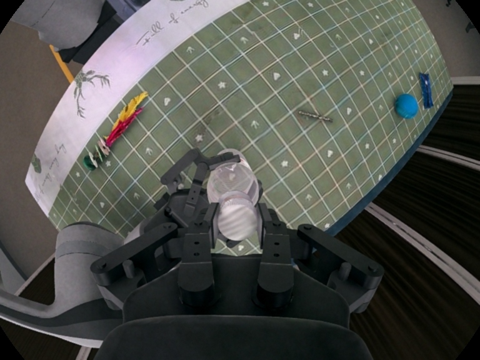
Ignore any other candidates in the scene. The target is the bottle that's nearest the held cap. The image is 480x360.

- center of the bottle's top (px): [234, 208]
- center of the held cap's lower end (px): [238, 215]
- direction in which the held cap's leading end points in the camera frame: [0.01, -0.19, 0.98]
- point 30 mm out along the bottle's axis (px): [236, 224]
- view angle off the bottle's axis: 24.5 degrees
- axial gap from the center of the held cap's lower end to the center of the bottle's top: 14.9 mm
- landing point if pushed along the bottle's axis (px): [237, 208]
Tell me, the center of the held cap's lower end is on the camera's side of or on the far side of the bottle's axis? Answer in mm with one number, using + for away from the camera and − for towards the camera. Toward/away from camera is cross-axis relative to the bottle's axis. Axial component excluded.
0.4
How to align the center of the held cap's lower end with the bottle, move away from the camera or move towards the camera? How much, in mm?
0.4 mm towards
